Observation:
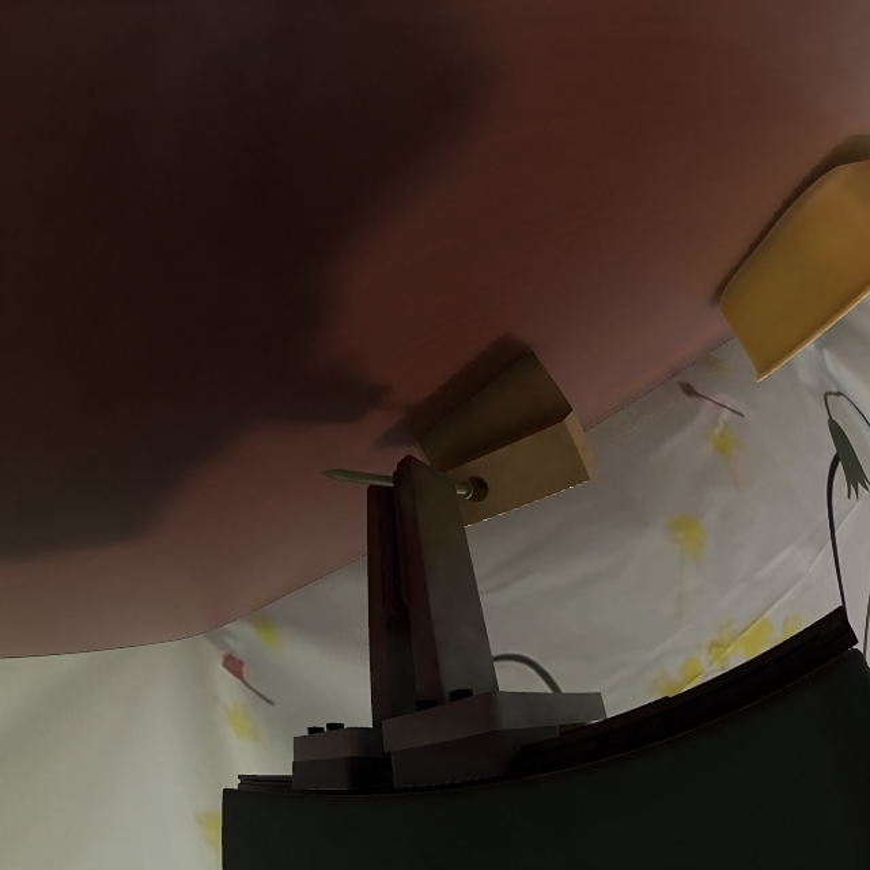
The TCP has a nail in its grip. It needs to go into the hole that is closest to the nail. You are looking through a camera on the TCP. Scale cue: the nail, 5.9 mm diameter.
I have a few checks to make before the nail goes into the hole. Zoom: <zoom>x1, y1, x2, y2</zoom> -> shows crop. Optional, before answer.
<zoom>390, 420, 530, 560</zoom>
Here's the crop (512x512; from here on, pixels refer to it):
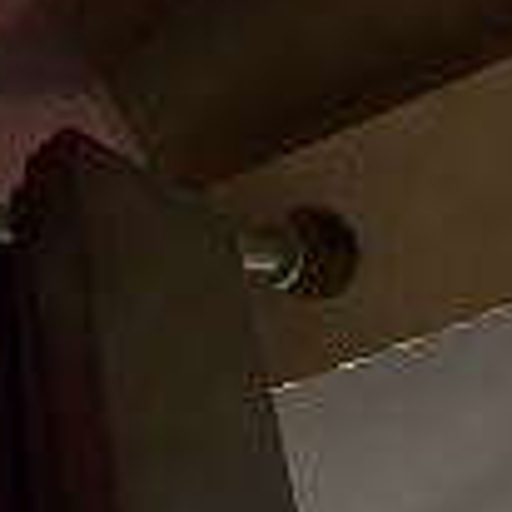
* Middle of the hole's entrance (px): x=312, y=253
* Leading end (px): x=276, y=256
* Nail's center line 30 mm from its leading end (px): x=53, y=230
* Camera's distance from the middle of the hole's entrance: 15.1 cm
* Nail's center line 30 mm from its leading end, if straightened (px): x=140, y=370
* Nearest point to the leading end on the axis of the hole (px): x=305, y=259
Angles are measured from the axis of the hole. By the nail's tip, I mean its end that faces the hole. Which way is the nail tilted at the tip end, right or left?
Right
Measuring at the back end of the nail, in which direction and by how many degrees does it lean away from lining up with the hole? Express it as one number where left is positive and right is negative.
+17°
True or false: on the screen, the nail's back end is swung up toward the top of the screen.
True
